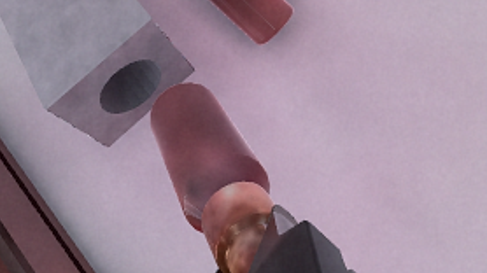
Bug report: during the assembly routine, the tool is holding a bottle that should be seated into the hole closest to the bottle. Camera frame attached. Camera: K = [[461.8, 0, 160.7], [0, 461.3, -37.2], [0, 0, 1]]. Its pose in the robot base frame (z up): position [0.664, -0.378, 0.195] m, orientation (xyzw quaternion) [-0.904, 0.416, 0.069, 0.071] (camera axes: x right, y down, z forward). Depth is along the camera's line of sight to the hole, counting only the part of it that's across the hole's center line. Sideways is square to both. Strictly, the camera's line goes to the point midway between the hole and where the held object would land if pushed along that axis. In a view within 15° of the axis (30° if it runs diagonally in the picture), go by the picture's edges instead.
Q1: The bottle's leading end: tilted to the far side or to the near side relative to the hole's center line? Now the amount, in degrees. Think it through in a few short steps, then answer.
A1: If it were straight, the bottle would be seen about 61° from end-on
It's seen about 36° from end-on
Its tail end leans 61 - 36 = 25° to the near side, so its leading end points to the far side
=> 25° to the far side

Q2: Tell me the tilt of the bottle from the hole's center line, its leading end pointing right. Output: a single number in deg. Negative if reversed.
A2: 7

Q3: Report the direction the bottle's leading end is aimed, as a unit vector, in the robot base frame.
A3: [-0.03, 0.51, -0.86]

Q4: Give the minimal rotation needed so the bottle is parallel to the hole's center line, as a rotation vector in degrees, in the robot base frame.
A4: [26, -1, -2]

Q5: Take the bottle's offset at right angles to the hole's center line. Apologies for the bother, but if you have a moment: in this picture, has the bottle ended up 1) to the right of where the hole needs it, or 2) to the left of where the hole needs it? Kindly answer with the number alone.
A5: 1

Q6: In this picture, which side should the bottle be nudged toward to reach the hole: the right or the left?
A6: It should be nudged toward the left.

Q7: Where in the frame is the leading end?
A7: (182, 111)

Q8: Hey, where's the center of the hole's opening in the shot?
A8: (131, 87)

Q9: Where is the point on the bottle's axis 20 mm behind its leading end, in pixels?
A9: (207, 159)

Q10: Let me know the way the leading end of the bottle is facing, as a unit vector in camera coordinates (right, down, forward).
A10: [-0.24, -0.24, 0.94]

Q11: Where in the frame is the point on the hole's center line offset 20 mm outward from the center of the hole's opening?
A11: (168, 140)

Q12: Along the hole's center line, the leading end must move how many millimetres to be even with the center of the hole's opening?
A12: 16.0 mm

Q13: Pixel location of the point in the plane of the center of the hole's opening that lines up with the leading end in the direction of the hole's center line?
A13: (152, 71)

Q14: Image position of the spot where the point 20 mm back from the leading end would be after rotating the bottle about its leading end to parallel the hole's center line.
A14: (228, 172)

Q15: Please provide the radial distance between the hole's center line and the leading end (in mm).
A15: 7.4
